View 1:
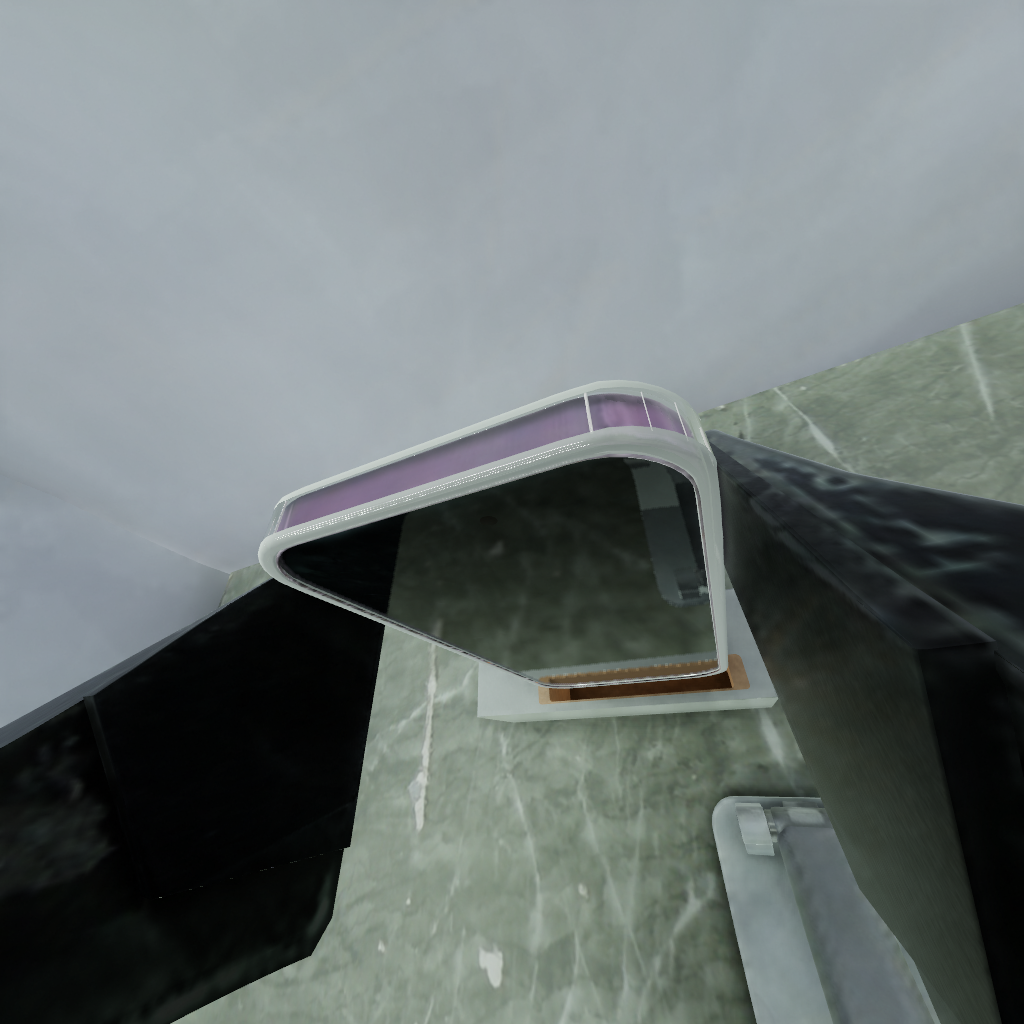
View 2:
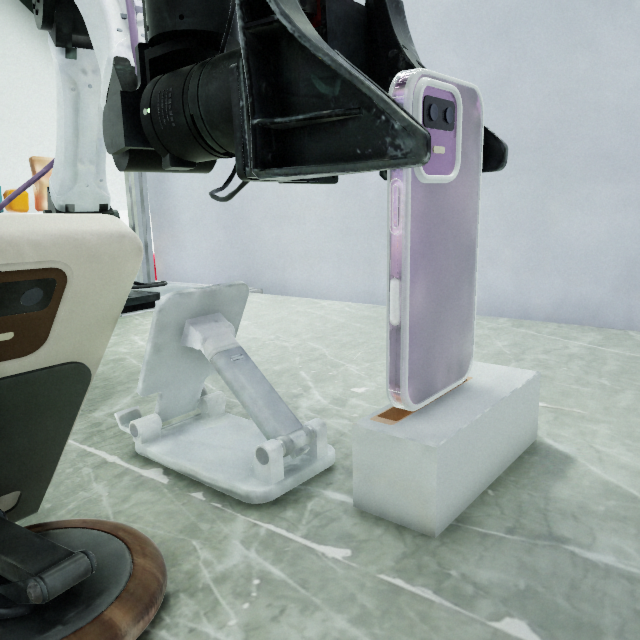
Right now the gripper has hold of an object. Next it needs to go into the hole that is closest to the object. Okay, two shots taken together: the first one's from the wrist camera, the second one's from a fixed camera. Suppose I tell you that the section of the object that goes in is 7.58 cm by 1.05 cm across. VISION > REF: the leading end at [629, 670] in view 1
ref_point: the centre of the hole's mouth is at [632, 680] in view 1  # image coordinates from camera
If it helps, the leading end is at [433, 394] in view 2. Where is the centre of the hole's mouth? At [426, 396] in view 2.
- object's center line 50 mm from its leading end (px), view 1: [599, 644]
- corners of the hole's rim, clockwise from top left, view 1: [548, 675], [725, 657], [734, 687], [549, 701]
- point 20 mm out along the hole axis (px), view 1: [621, 673]
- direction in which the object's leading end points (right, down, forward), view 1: [0.43, 0.49, 0.76]
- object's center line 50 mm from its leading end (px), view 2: [435, 298]
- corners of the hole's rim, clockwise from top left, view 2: [376, 416], [449, 376], [468, 379], [397, 421]
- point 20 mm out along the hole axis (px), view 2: [426, 359]
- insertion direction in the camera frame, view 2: [0.02, 0.98, 0.20]
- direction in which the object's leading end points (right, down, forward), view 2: [0.02, 0.98, 0.22]
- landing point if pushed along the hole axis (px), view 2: [433, 397]
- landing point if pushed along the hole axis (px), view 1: [629, 671]
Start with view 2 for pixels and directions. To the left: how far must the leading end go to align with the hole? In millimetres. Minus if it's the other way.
3.5
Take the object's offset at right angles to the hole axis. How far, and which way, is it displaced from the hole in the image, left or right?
3.5 mm right
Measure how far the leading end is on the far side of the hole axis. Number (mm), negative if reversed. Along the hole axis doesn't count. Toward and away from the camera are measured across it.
-1.6
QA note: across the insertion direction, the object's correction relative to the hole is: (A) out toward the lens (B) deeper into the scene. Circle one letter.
B
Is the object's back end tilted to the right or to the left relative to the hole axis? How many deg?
0°
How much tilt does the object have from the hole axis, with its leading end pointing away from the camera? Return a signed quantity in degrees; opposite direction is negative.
1
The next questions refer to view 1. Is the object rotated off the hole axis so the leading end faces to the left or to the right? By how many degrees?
left, 1°
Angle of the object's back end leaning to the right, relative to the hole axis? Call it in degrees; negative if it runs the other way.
1
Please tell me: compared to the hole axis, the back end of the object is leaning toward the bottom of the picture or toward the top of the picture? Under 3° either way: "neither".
neither
